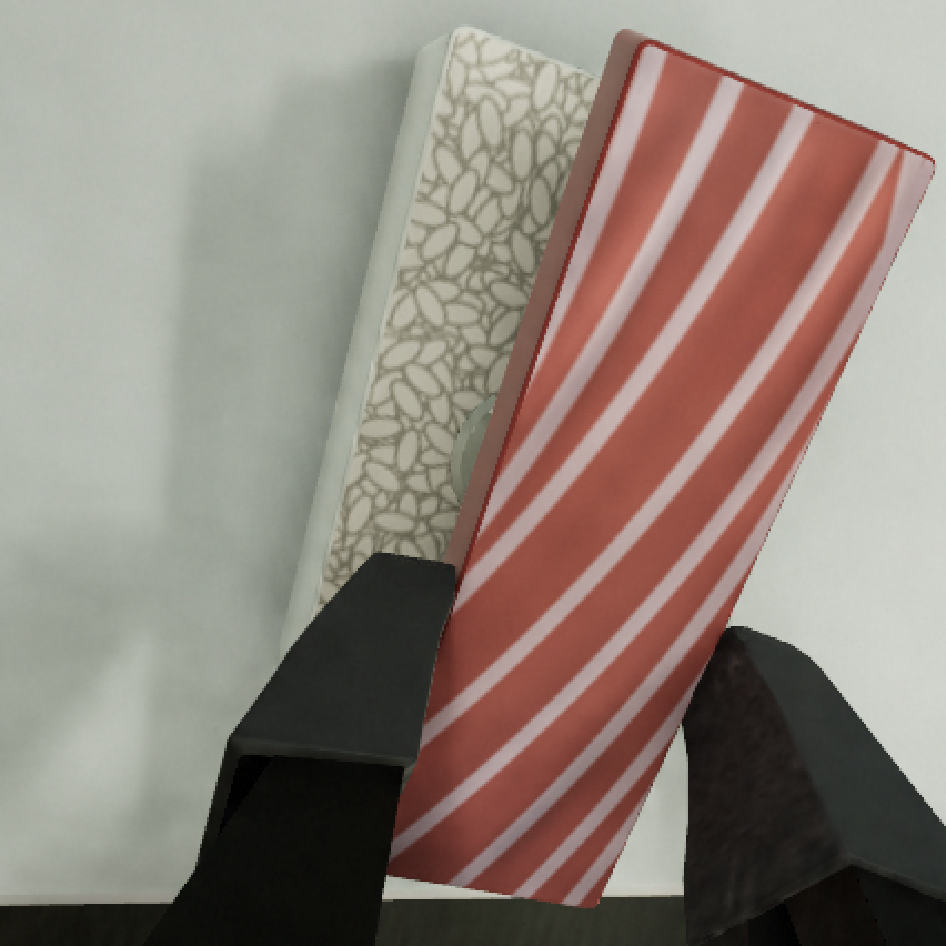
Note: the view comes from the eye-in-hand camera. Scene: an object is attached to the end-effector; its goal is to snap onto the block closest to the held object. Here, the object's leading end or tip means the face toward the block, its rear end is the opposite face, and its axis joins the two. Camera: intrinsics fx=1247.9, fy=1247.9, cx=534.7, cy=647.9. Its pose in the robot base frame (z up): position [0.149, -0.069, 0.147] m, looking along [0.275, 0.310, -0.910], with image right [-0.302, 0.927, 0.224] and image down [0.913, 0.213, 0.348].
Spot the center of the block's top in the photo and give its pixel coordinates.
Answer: (532, 467)

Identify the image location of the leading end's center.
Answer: (597, 512)

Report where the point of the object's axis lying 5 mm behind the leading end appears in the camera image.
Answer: (606, 535)

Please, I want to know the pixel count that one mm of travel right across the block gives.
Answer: 10.0

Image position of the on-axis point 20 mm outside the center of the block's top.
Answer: (585, 519)

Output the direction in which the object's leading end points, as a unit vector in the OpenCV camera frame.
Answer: [-0.13, -0.51, 0.85]

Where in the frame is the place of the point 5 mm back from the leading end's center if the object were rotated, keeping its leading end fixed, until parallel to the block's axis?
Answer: (612, 526)

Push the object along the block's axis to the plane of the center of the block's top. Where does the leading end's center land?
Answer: (570, 486)

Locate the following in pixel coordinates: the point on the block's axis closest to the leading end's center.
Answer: (556, 491)

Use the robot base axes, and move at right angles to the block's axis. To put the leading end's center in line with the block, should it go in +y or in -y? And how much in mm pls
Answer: -y, 4.3 mm

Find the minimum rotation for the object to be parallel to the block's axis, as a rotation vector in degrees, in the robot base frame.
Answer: [-2, -11, 0]

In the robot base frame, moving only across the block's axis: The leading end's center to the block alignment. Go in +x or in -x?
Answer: -x

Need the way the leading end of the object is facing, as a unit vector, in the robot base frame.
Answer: [-0.19, 0.04, -0.98]

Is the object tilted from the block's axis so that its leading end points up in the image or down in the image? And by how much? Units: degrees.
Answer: up, 10°

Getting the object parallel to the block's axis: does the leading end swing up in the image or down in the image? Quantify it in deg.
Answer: down, 10°

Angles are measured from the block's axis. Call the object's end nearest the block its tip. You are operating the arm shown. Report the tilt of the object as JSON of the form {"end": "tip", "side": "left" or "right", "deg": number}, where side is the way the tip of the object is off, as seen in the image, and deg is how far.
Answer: {"end": "tip", "side": "right", "deg": 6}

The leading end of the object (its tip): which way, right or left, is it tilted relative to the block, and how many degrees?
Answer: Right, 6°

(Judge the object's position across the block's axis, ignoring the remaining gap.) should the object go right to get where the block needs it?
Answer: no

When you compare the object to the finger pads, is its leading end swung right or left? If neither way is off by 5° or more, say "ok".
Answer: ok

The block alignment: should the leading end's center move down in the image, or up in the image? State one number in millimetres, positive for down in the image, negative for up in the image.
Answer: -2.1

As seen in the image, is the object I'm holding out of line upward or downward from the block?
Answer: downward

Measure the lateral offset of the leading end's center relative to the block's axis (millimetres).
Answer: 4.4 mm
